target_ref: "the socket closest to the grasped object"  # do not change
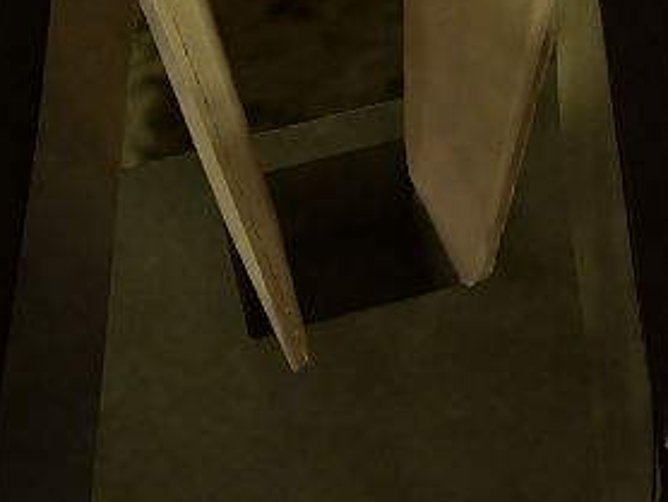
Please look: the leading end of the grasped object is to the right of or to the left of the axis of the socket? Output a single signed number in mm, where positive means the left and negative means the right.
-3.3
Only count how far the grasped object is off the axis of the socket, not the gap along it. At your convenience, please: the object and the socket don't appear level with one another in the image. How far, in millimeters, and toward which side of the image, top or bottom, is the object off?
Toward the bottom, 6.7 mm
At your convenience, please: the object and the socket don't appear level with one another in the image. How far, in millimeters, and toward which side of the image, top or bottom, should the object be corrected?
Toward the top, 6.7 mm
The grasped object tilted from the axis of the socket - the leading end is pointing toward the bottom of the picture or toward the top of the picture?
Up
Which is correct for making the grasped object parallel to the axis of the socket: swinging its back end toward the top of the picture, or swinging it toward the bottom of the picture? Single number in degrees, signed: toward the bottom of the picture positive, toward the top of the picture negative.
-4
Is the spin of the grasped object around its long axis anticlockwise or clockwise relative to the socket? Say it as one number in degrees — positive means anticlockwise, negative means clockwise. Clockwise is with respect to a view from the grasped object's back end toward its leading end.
11
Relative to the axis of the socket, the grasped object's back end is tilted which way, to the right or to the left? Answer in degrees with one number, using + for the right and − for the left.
0
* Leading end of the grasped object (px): [361, 264]
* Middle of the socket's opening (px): [335, 234]
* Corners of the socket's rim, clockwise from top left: [213, 185], [417, 133], [460, 284], [250, 340]
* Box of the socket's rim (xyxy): [213, 133, 460, 340]
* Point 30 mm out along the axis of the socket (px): [329, 164]
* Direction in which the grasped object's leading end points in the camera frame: [-0.01, 0.34, 0.94]
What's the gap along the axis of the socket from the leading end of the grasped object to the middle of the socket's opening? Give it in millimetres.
Can't tell exactly from nearly end-on: about 3 to 27 mm. A side view would settle it.
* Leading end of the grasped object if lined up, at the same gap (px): [333, 208]
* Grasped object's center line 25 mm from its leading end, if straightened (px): [358, 206]
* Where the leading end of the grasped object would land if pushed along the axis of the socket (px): [361, 287]
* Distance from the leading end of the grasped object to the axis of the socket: 7.5 mm
